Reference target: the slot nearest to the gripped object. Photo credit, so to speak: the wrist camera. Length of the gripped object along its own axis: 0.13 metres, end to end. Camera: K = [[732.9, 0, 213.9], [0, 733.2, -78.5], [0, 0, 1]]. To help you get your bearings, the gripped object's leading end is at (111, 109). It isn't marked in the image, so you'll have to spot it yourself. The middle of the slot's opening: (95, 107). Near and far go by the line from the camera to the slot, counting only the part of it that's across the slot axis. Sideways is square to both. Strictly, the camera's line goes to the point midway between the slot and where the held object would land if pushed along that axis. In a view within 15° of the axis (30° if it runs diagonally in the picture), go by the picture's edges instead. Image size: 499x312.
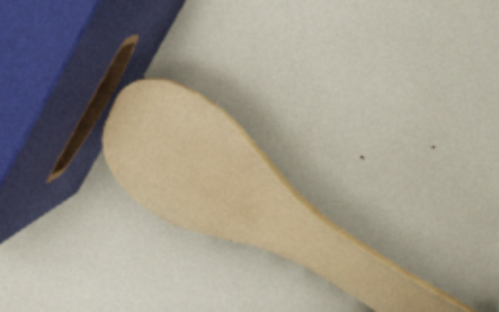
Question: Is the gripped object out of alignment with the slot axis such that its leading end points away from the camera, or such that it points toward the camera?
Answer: away
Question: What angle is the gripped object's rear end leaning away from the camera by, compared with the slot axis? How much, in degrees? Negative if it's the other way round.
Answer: -3
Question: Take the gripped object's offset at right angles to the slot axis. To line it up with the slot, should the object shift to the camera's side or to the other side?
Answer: the camera's side
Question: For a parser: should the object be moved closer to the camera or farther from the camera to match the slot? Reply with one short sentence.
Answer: It should be moved closer to the camera.
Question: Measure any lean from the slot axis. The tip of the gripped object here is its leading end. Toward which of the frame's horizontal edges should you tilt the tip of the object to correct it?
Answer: Toward the top edge
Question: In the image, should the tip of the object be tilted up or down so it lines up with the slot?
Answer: up
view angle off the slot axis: 73°
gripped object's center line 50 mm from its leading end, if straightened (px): (292, 252)
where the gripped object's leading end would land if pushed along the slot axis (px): (105, 104)
